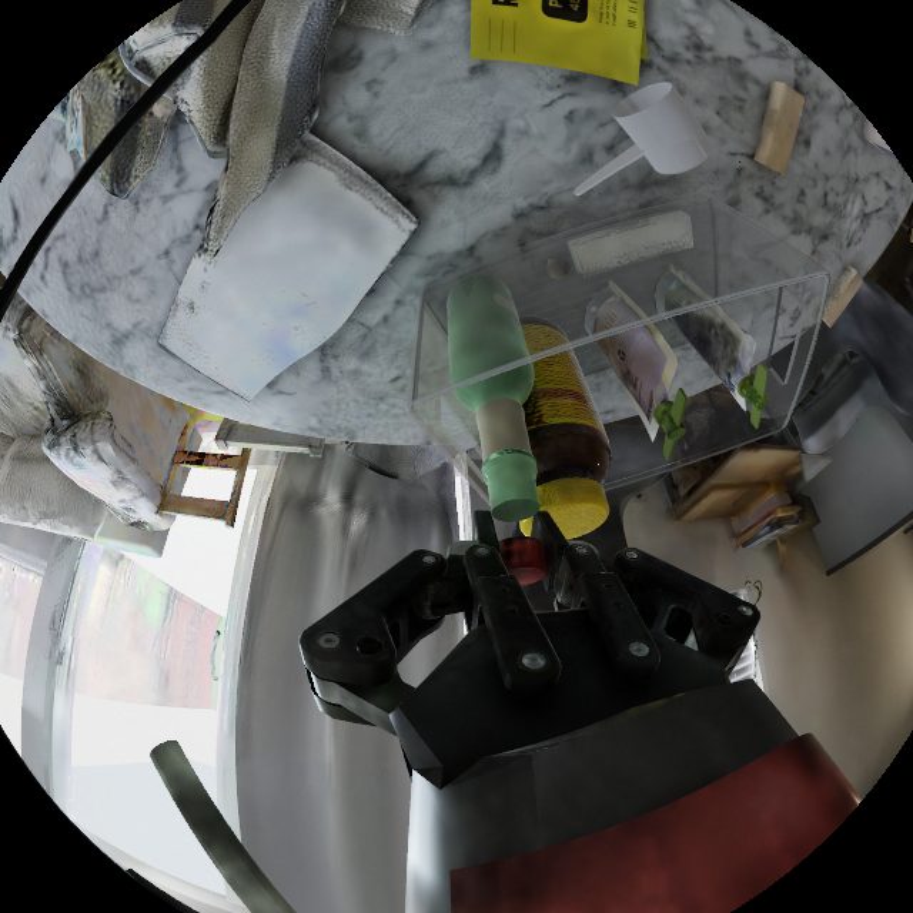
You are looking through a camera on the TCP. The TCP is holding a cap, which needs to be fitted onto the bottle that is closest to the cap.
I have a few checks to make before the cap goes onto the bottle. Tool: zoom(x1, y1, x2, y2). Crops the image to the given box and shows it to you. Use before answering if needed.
zoom(460, 460, 610, 610)
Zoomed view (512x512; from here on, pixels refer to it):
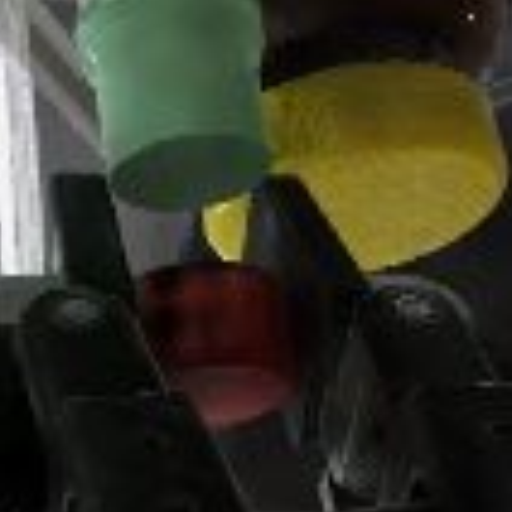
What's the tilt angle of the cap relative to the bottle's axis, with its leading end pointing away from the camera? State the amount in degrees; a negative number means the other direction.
4
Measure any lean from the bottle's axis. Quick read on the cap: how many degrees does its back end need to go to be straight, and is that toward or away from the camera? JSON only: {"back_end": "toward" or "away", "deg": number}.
{"back_end": "away", "deg": 4}
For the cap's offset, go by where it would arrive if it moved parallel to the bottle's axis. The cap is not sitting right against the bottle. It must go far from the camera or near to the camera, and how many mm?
Near to the camera, by 3.0 mm.
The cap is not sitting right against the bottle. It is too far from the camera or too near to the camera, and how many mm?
Too far from the camera, by 3.0 mm.
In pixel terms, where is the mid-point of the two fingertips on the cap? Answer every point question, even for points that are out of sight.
(167, 233)
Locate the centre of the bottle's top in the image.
(191, 175)
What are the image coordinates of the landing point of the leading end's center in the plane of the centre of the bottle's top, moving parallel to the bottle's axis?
(174, 188)
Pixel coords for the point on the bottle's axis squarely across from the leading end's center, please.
(207, 292)
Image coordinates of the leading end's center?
(189, 303)
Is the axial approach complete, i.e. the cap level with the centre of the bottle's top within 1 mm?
No
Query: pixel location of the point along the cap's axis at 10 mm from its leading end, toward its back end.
(197, 375)
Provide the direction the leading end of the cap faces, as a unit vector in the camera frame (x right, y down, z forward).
[-0.02, -0.76, 0.65]
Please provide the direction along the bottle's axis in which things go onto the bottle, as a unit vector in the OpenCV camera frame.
[-0.05, -0.80, 0.60]
